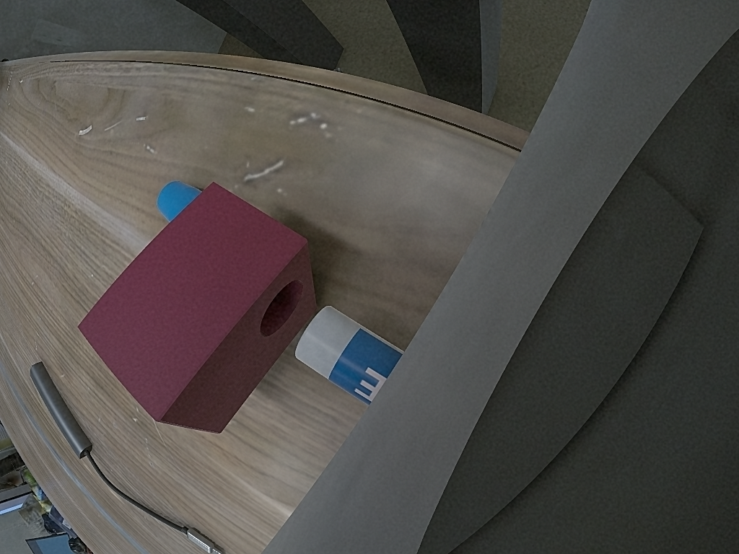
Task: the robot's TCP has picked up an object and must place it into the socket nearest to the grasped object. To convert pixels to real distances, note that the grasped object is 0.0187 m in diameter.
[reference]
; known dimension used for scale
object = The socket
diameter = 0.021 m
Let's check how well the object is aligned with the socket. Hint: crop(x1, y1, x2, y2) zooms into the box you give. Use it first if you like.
crop(220, 230, 430, 440)
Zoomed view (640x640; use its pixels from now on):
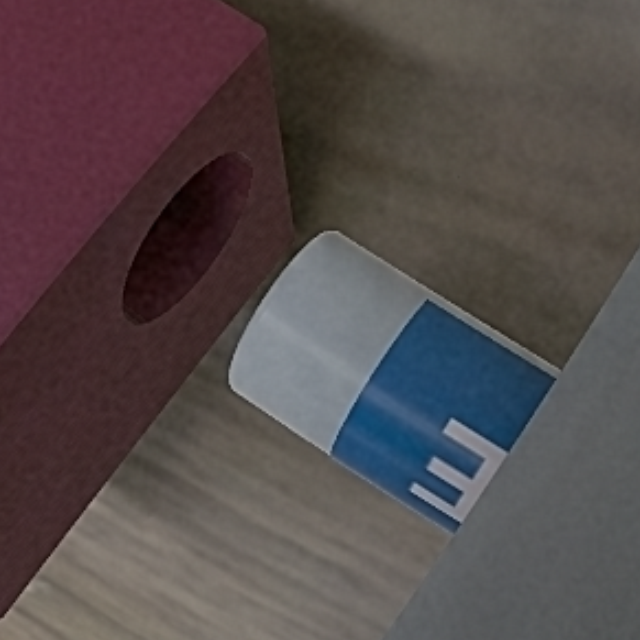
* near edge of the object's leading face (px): (262,295)
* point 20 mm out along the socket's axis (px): (349,349)
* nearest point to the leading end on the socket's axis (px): (287,307)
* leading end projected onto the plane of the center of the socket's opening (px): (183,239)
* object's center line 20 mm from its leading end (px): (455,420)
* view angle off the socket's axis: 69.7 degrees
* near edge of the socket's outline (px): (157,216)
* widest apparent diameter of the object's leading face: 189 px
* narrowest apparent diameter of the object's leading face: 42 px
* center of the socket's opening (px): (189,239)
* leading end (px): (281,308)
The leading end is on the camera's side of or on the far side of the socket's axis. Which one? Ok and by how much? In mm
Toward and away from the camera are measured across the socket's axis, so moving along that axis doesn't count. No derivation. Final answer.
camera's side, 1.5 mm
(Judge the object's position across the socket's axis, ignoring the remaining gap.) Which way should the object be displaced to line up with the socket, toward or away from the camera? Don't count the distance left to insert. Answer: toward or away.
away
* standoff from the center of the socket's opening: 12.5 mm
